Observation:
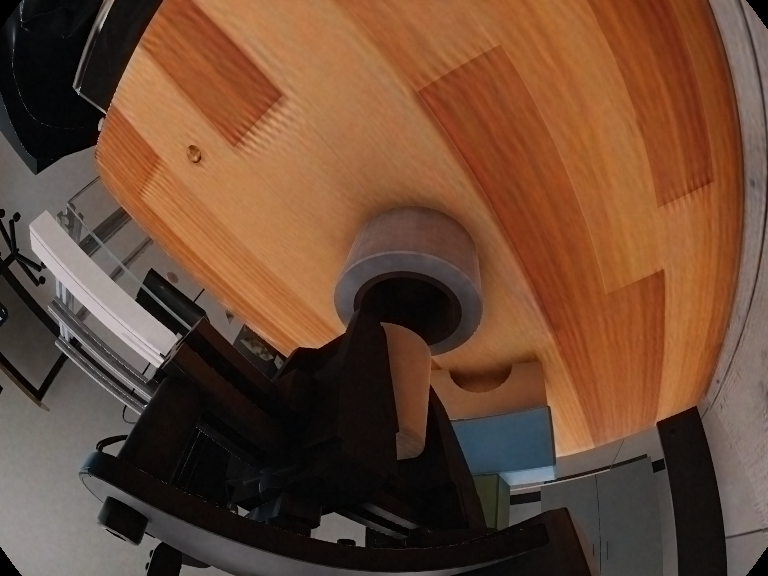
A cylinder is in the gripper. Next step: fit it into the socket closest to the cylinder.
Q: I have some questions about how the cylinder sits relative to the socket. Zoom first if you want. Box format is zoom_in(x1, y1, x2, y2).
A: zoom_in(320, 220, 520, 420)
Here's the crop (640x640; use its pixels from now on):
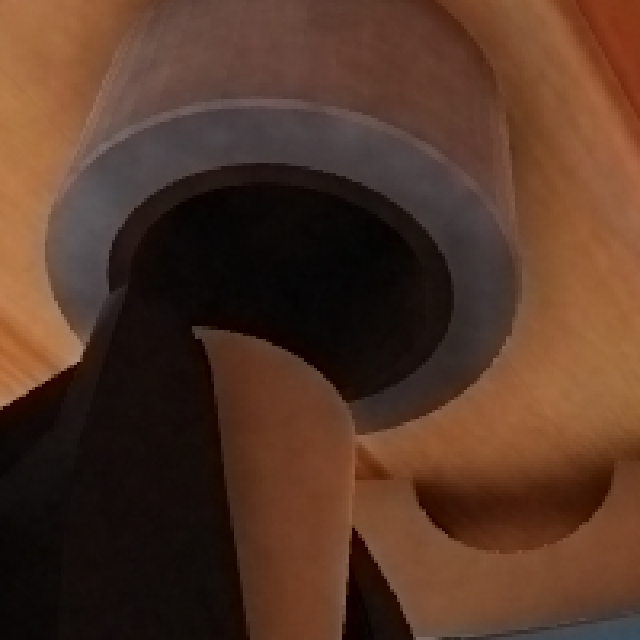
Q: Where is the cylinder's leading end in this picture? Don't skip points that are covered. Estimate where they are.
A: [211, 430]
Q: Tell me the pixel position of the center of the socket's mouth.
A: [278, 300]
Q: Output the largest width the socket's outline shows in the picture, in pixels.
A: 302 px
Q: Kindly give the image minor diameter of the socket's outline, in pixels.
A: 208 px
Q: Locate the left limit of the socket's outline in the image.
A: [128, 274]
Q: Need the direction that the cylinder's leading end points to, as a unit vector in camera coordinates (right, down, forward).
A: [0.16, -0.59, 0.79]
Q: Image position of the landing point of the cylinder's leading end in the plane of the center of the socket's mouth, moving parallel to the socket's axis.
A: [228, 341]
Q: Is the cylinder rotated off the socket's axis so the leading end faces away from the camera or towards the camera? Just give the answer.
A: away
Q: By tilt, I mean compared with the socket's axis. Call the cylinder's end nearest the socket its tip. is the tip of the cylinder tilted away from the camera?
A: yes
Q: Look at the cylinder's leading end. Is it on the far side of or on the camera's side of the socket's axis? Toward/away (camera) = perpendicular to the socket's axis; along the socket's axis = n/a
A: far side
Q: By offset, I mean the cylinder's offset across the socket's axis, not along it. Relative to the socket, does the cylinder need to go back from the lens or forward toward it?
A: Forward toward the lens, 7.5 mm.
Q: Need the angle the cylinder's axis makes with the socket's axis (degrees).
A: 6°
